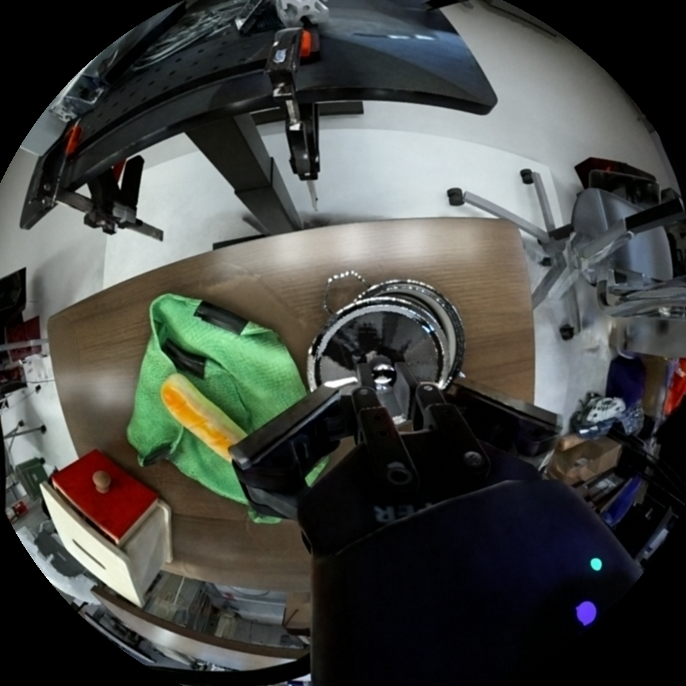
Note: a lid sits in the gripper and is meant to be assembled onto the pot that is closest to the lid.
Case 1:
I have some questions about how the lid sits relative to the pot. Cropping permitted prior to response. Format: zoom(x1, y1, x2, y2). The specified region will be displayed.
zoom(160, 210, 490, 540)
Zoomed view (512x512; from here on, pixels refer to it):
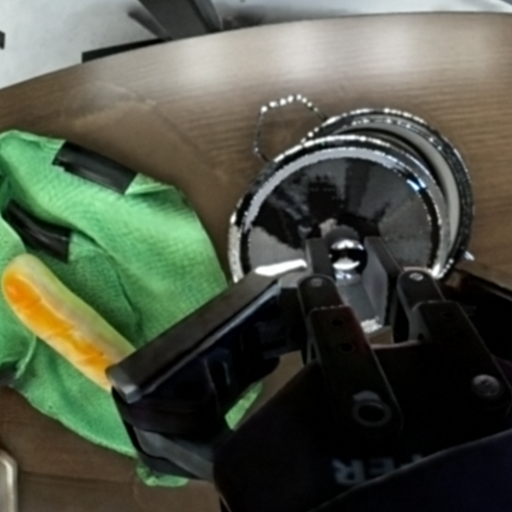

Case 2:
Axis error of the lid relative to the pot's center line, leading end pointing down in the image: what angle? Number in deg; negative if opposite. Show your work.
Leading end at [342, 249]
10 mm back along its center line: [346, 258]
If it were straight, that would be at [346, 254]
The difference has a component of 4.9 px down in the image
At about 2.38 px/mm, that's 4.9 / 2.38 = 2.1 mm
Its rear end leans asin(2.1 / 10) = 12° that way, so its leading end points up in the image
So: -12

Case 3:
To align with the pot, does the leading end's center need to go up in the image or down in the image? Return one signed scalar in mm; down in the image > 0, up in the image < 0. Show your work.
Leading end at [342, 249], pot at [379, 216]
Gap along the axis ≈ 12.6 mm
Pushed straight on, it lands at [338, 243]
Its miss has a component of 26.6 px down in the image
Scale that way ≈ 2.13 px/mm
Offset = 26.6 / 2.13 = 12.5 mm
So: -12.5

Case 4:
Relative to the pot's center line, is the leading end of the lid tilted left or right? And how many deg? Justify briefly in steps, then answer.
Leading end at [342, 249]
10 mm back along its center line: [346, 258]
If it were straight, that would be at [346, 254]
The difference has a component of 0.2 px right
At about 2.41 px/mm, that's 0.2 / 2.41 = 0.1 mm
Its rear end leans asin(0.1 / 10) = 1° that way, so its leading end points left
So: 1° left
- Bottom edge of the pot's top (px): [374, 318]
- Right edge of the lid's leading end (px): [447, 246]
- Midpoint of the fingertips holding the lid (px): [343, 258]
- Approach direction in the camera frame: [-0.02, -0.10, 0.99]
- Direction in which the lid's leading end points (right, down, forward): [-0.02, -0.30, 0.95]
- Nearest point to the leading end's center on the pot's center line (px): [386, 220]
